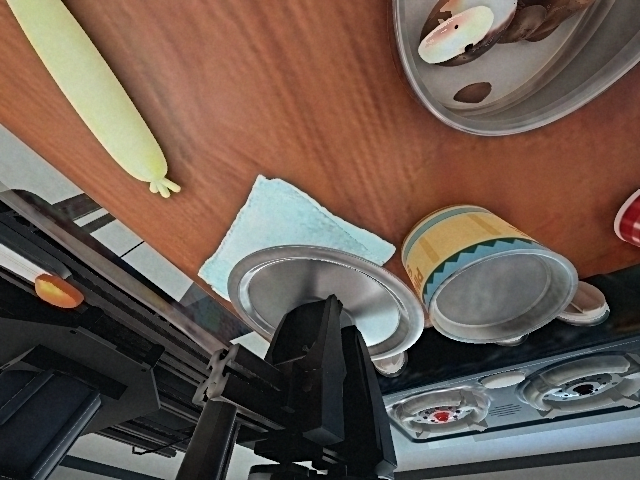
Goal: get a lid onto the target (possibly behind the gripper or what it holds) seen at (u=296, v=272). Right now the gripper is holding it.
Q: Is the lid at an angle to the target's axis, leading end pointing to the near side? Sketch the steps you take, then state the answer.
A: Leading end at [320, 312]
10 mm back along its center line: [316, 329]
If it were straight, that would be at [319, 328]
The difference has a component of 1.9 px to the far side
At about 1.24 px/mm, that's 1.9 / 1.24 = 1.5 mm
Its rear end leans asin(1.5 / 10) = 9° that way, so its leading end points to the near side
Final answer: Yes

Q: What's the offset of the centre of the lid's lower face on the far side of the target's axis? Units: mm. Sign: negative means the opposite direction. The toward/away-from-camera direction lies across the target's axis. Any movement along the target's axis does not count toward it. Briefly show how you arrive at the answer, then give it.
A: Leading end at [320, 312], target at [296, 272]
Gap along the axis ≈ 45.4 mm
Pushed straight on, it lands at [320, 260]
Its miss has a component of 13.7 px to the near side
Scale that way ≈ 1.06 px/mm
Offset = 13.7 / 1.06 = 12.9 mm
Final answer: -12.9

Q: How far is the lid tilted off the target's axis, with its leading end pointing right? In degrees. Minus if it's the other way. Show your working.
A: Leading end at [320, 312]
10 mm back along its center line: [316, 329]
If it were straight, that would be at [319, 328]
The difference has a component of 3.4 px left
At about 1.99 px/mm, that's 3.4 / 1.99 = 1.7 mm
Its rear end leans asin(1.7 / 10) = 10° that way, so its leading end points right
Final answer: 10
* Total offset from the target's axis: 21.3 mm
